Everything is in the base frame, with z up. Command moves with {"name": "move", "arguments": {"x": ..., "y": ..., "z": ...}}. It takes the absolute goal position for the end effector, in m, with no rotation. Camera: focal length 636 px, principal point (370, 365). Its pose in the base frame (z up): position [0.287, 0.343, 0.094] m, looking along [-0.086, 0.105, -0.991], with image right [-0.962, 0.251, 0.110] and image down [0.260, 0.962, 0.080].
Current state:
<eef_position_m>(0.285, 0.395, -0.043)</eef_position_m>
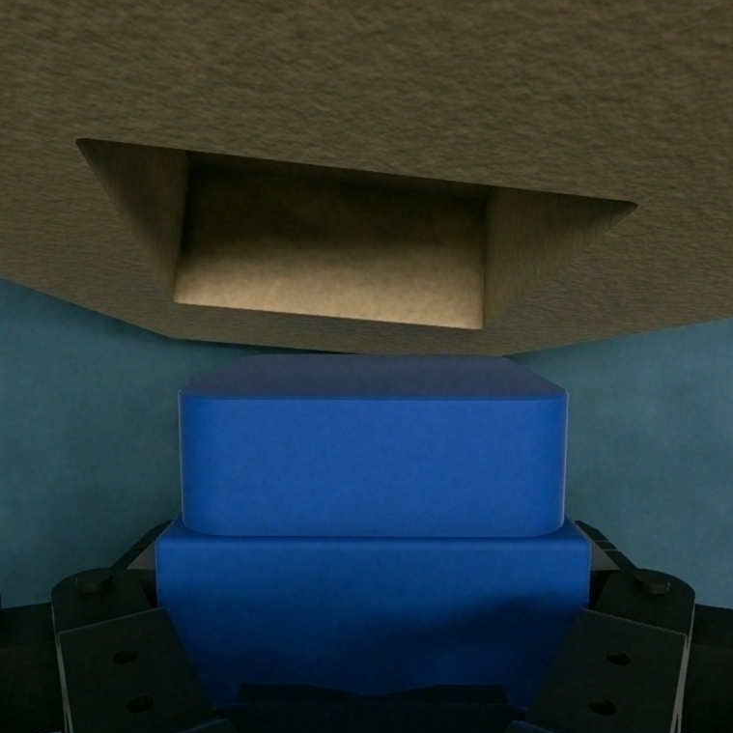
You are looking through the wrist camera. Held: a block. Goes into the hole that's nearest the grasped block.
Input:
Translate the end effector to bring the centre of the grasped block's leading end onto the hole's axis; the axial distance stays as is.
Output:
{"name": "move", "arguments": {"x": 0.291, "y": 0.388, "z": -0.027}}
